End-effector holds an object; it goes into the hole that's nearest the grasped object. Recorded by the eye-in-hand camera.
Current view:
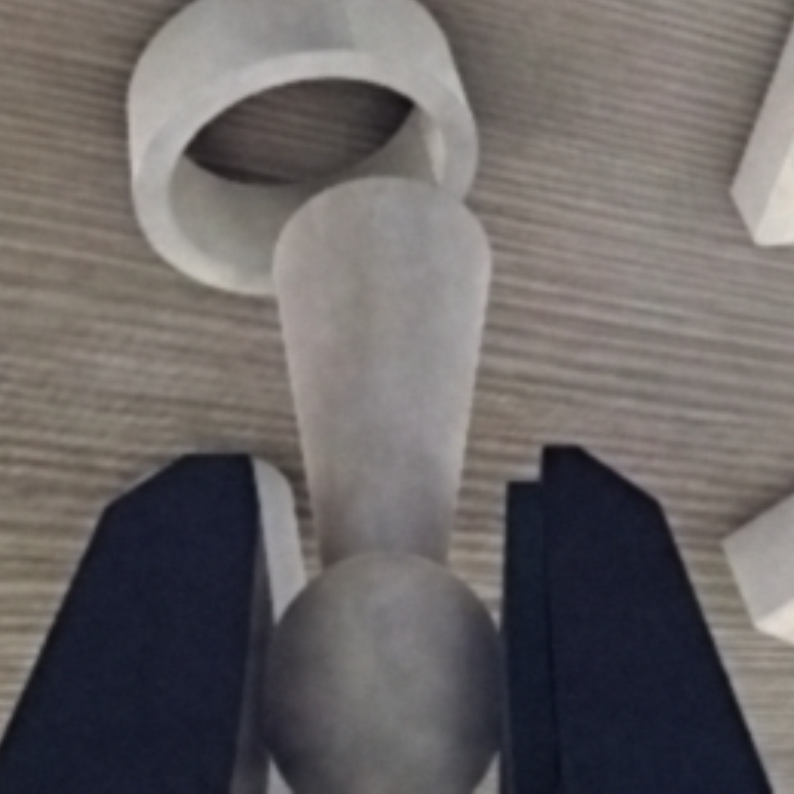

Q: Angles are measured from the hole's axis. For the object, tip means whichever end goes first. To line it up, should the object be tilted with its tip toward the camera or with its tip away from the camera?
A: Tilt it 13° with its tip toward the camera.

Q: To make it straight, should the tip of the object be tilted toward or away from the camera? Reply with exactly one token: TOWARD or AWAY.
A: TOWARD

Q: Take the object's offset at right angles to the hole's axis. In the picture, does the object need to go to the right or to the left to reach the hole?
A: It needs to go to the left.

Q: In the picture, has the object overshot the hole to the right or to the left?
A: It has overshot to the right.

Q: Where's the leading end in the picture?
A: (382,263)

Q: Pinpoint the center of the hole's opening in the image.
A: (311,183)

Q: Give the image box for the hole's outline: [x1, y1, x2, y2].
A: [170, 80, 446, 276]

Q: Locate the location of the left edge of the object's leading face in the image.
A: (275,279)

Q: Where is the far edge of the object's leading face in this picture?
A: (396,347)

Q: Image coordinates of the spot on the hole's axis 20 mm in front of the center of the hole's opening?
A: (338,319)

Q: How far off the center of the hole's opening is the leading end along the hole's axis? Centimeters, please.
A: 1.4 cm

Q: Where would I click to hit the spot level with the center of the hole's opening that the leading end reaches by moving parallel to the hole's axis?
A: (361,174)

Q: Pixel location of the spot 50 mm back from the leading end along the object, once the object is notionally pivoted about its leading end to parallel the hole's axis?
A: (491,720)
